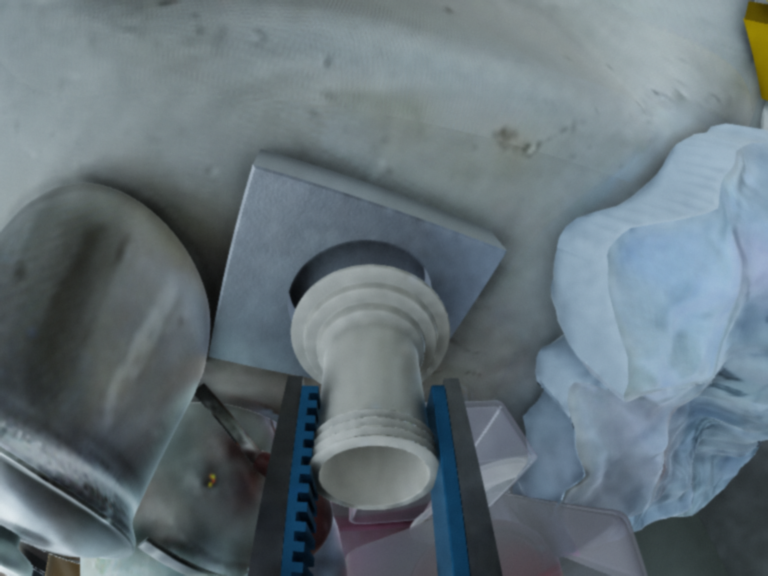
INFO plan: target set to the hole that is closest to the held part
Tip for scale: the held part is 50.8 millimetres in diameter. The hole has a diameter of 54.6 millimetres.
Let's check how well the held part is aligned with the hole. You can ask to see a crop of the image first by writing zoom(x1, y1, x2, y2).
zoom(110, 120, 540, 550)
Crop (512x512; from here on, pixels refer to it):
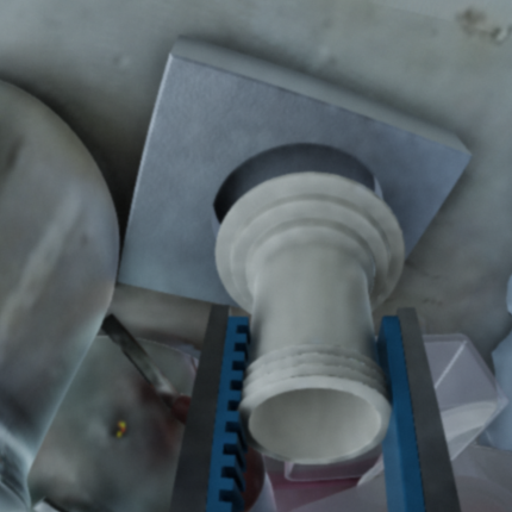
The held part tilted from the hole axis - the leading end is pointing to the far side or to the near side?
Far side
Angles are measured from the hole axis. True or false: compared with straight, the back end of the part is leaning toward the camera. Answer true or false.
true
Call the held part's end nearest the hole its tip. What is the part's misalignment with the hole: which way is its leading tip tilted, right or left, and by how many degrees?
Right, 6 degrees
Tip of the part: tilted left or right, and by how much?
Right by 6°
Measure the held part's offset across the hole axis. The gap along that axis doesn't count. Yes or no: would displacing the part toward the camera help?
No
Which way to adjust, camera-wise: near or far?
Far.
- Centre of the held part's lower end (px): [310, 258]
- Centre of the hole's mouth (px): [299, 219]
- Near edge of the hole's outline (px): [284, 144]
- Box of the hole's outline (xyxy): [211, 142, 383, 281]
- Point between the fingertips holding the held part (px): [312, 335]
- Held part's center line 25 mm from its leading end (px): [311, 321]
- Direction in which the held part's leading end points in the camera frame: [-0.04, -0.46, 0.88]
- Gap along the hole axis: 23.5 mm
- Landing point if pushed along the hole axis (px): [300, 206]
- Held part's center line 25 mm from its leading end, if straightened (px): [325, 331]
